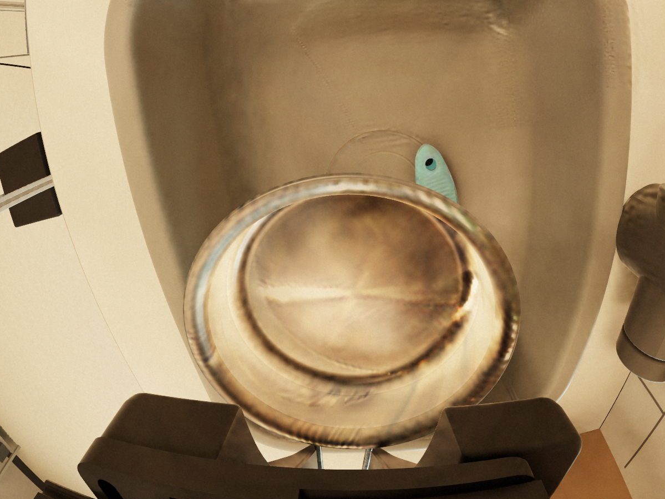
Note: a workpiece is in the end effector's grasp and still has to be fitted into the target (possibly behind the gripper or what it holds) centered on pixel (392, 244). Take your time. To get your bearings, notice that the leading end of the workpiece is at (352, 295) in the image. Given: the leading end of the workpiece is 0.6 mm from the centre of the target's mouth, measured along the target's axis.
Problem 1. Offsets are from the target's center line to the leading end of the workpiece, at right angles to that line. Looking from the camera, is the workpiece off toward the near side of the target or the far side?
Far side
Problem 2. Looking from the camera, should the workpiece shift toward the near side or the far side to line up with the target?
Near side
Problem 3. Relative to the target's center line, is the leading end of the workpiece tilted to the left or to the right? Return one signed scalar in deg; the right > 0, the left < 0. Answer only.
1
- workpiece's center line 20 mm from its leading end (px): (349, 329)
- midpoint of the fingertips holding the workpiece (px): (341, 450)
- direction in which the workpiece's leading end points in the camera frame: [0.07, -0.46, 0.89]
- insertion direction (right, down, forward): [0.06, -0.46, 0.88]
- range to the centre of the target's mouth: 11.5 cm
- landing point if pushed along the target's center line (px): (352, 294)
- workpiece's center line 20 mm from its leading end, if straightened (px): (350, 330)
